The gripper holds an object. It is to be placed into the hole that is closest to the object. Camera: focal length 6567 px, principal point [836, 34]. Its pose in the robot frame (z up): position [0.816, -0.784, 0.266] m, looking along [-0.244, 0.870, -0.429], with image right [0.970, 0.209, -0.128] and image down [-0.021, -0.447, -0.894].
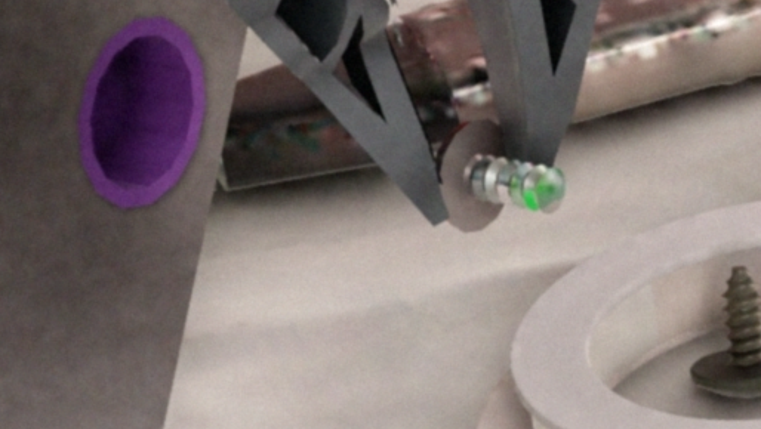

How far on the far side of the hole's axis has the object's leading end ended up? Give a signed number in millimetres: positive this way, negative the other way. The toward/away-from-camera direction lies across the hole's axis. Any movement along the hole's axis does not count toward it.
5

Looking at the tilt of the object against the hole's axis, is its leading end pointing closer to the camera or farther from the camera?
Farther

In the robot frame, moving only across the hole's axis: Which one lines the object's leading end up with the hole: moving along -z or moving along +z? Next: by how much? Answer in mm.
+z, 3 mm

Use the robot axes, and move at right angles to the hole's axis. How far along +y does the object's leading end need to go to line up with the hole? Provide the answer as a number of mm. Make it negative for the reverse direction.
-4

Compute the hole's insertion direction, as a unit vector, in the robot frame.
[-0.93, 0.37, 0.00]

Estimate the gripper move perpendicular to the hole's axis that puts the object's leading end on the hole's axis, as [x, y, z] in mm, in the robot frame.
[-1.7, -4.3, 2.8]

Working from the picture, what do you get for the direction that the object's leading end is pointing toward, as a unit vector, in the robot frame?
[-0.91, 0.41, -0.03]

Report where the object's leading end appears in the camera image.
[453, 171]

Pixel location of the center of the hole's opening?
[142, 112]

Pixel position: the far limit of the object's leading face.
[487, 178]

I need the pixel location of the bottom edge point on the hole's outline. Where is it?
[126, 190]

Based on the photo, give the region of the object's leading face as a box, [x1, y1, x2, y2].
[417, 118, 488, 224]

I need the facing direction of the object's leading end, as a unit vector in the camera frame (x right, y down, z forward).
[-0.79, -0.14, 0.59]

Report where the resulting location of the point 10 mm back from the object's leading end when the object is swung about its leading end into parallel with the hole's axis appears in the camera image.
[564, 193]

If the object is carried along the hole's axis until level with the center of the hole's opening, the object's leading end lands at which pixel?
[187, 119]
